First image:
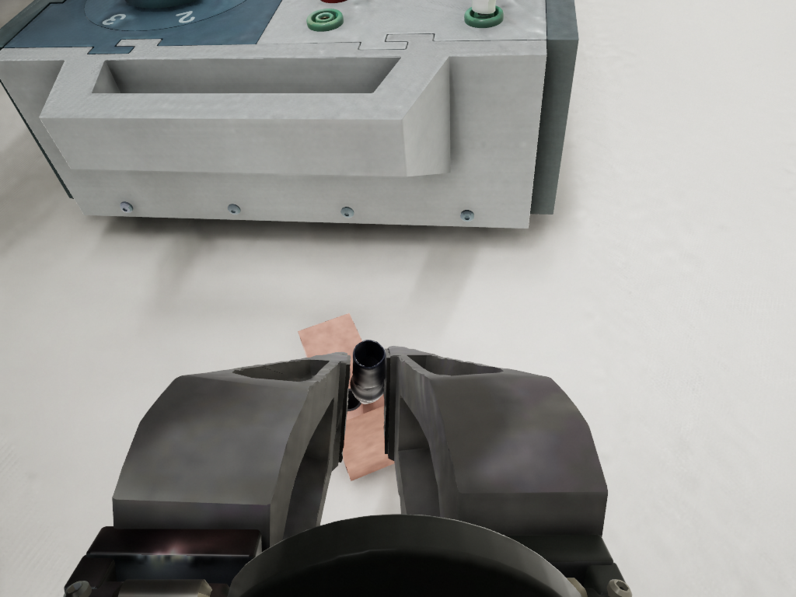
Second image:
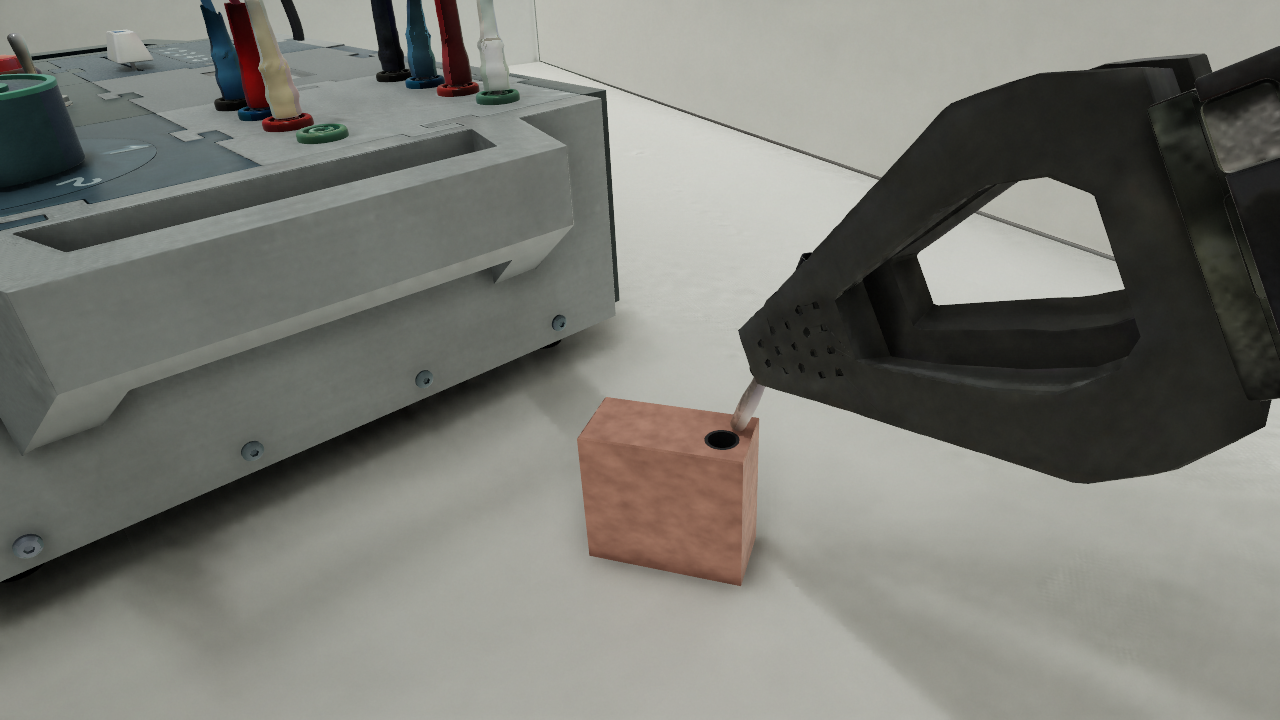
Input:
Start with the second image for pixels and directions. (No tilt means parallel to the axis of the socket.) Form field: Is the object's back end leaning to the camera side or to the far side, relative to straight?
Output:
The back end leans 4° to the camera side.

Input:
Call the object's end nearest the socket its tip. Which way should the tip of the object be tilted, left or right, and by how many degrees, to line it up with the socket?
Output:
Right, 19 degrees

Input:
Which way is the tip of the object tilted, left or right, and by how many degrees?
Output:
Left, 19 degrees

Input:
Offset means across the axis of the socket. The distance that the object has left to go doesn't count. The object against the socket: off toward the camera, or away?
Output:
away

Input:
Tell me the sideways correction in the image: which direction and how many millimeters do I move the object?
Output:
Left, 3 mm
